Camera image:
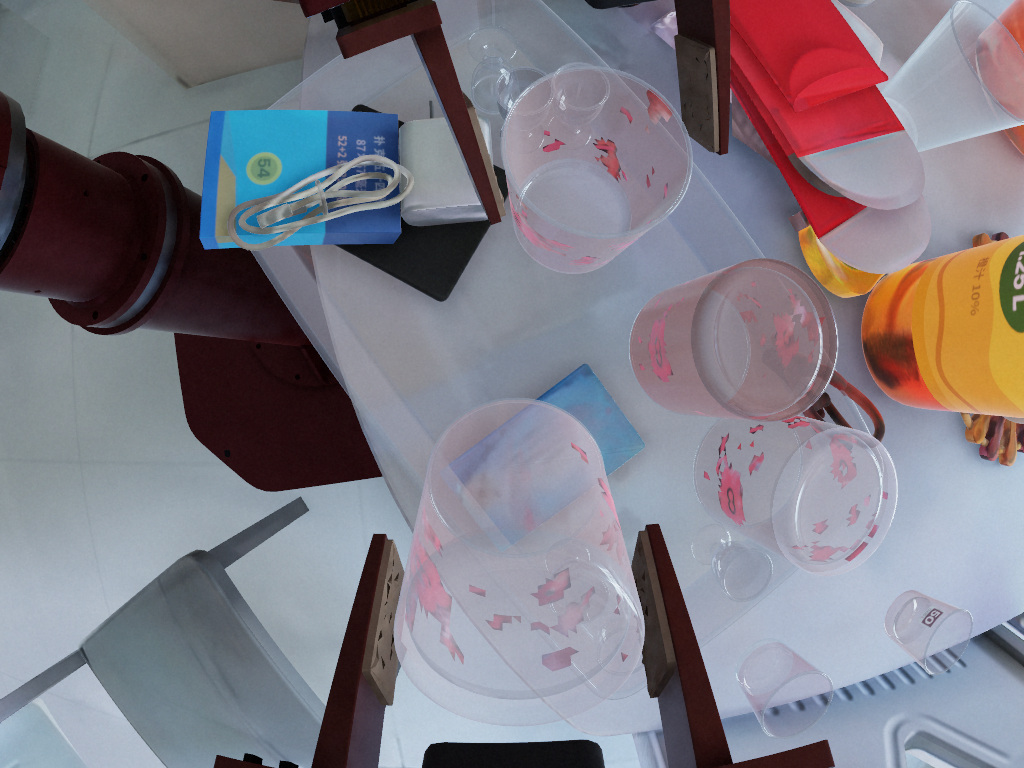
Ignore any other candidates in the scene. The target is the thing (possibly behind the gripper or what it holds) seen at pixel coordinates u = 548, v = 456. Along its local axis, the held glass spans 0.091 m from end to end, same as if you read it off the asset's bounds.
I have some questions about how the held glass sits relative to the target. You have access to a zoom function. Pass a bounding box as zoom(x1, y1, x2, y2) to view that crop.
zoom(300, 300, 710, 710)
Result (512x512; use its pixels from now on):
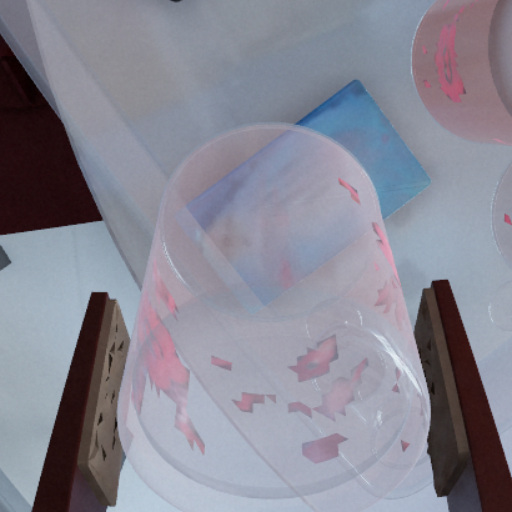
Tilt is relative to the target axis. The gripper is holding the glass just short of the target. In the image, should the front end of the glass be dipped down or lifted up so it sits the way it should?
down
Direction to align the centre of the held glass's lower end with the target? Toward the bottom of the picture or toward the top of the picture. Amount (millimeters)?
0.2 mm up
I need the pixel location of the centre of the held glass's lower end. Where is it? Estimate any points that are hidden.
x=269, y=228
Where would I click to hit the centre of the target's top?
x=310, y=195
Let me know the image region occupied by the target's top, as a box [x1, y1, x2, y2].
[183, 76, 434, 308]
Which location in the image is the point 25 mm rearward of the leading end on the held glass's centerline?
x=270, y=269
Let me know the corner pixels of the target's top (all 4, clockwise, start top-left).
x=183, y=205, x=357, y=76, x=434, y=182, x=264, y=308
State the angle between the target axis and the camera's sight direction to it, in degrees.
10
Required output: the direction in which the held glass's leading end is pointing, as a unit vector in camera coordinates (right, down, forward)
[-0.01, -0.27, 0.96]
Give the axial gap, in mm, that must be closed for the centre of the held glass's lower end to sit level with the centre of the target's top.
Hard to tell when looking along the axis: roughly 54 to 81 mm. A look from the side would help.
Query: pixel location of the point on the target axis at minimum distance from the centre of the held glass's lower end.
x=325, y=226
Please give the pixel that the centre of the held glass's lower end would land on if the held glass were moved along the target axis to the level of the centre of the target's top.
x=268, y=196
